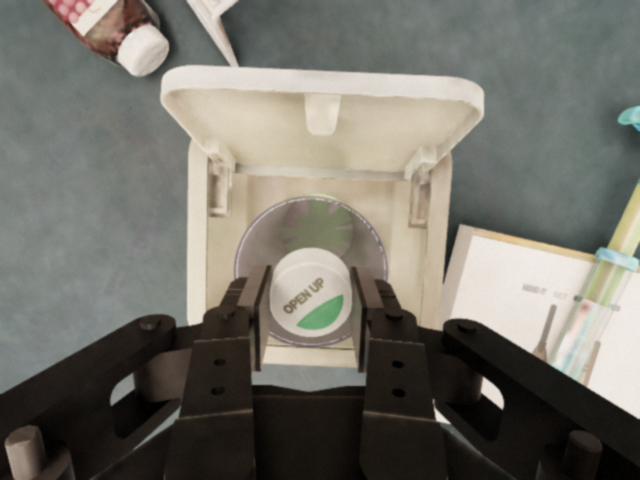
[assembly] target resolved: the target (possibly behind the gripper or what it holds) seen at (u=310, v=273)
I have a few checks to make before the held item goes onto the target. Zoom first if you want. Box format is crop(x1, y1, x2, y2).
crop(190, 120, 490, 420)
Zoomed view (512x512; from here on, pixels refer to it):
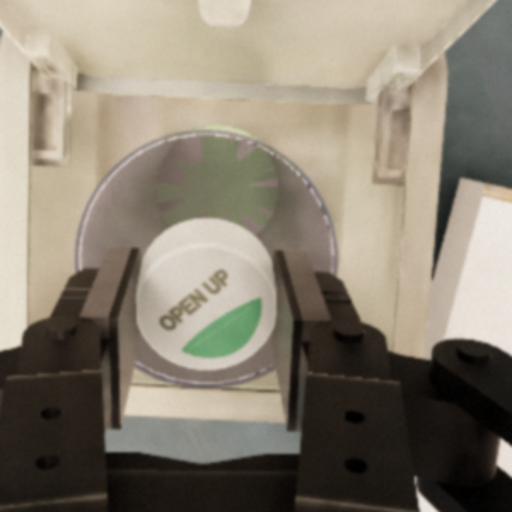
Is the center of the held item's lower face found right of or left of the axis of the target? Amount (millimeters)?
right, 0.7 mm
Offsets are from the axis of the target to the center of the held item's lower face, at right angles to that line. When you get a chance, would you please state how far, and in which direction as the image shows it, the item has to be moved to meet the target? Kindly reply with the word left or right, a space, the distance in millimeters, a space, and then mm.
left 0.7 mm
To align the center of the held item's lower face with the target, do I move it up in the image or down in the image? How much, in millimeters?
up, 0.5 mm
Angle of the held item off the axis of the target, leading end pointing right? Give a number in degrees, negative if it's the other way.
-1
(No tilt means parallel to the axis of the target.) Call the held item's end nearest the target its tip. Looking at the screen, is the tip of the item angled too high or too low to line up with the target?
Too high
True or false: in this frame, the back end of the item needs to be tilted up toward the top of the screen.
True
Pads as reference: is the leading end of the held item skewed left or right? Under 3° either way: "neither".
neither
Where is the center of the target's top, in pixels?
(206, 262)
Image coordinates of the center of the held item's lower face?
(206, 280)
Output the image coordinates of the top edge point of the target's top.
(205, 129)
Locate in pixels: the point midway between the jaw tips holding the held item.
(206, 301)
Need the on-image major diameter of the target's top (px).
265 px
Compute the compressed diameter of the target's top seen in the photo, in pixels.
259 px
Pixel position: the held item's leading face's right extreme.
(274, 280)
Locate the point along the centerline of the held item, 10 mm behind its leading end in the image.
(206, 301)
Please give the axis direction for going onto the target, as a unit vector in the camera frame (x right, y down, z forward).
[0.01, -0.12, 0.99]
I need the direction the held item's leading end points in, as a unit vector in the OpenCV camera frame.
[-0.01, -0.34, 0.94]
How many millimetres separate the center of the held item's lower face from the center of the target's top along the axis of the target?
Unclear from nearly end-on: about 8 to 27 mm. A side view would help.
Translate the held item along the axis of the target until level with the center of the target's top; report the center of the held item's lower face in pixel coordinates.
(209, 264)
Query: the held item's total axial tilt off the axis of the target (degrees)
13°
